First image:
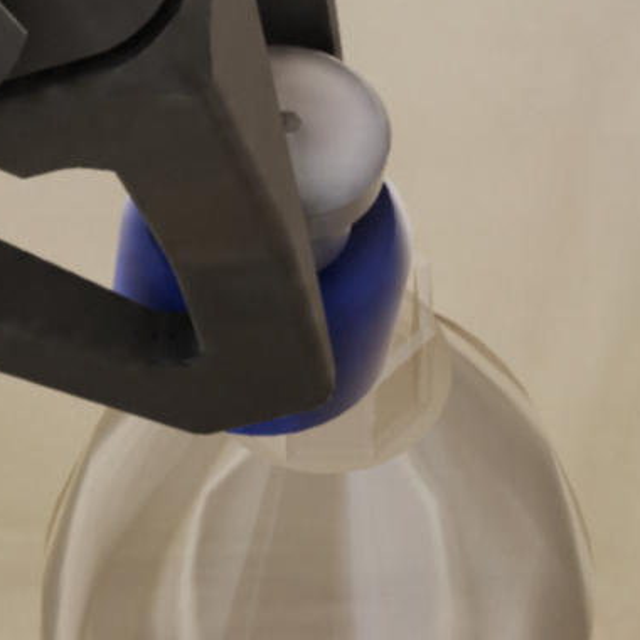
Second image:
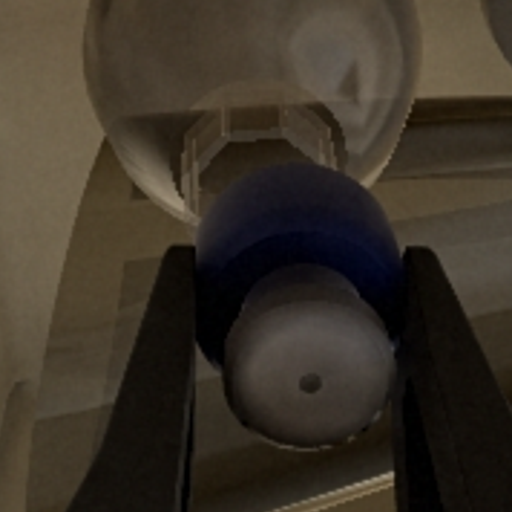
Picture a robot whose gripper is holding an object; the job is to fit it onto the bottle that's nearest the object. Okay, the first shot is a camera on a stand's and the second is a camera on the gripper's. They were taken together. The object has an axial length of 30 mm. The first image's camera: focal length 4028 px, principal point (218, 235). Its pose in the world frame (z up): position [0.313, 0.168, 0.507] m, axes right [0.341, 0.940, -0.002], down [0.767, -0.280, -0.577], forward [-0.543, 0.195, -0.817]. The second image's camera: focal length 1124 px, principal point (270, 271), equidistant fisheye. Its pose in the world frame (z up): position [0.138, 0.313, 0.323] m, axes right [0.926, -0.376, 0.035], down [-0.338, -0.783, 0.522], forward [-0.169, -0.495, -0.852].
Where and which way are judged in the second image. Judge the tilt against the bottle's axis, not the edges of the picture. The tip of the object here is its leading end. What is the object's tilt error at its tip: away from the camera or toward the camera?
The tip is off by 5° away from the camera.
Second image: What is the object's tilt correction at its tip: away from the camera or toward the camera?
The tip needs 5° toward the camera.
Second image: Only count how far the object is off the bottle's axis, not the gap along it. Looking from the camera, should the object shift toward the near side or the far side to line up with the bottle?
Near side
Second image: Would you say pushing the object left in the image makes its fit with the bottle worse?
No
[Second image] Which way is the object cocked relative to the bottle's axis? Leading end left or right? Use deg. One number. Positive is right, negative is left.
-1
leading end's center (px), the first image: (252, 314)
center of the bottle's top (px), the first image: (327, 300)
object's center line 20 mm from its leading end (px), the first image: (275, 189)
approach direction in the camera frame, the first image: [0.00, 0.58, 0.82]
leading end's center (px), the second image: (294, 259)
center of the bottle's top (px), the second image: (261, 200)
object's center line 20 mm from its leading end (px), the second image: (304, 336)
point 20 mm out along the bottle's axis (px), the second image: (266, 284)
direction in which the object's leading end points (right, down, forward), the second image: [-0.04, -0.44, 0.90]
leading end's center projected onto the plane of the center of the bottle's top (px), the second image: (293, 246)
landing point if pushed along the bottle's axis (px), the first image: (252, 334)
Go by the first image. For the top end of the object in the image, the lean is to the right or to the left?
right
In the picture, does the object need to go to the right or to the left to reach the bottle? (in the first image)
It needs to go to the right.
